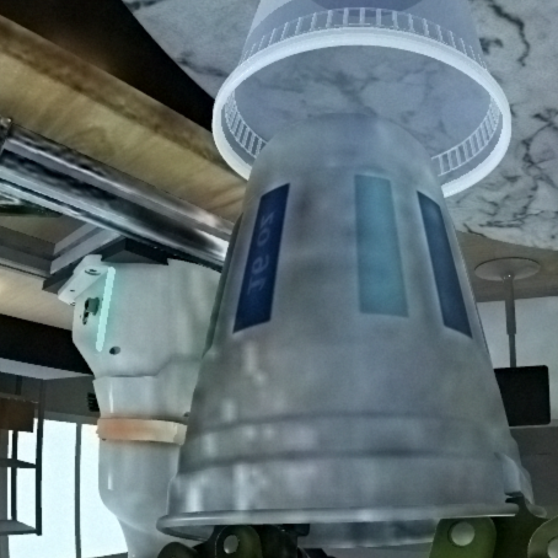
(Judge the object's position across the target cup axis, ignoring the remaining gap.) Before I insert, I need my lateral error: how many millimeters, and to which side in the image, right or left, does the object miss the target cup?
6.0 mm, left

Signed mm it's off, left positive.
6.0 mm

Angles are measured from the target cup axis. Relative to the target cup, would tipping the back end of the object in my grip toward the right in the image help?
No

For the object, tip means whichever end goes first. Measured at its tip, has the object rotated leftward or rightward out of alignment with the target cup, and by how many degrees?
Leftward, 2.0°

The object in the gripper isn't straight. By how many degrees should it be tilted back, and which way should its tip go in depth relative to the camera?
16.1°, tip toward the camera

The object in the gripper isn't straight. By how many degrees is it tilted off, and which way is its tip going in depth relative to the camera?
16.1°, tip away from the camera
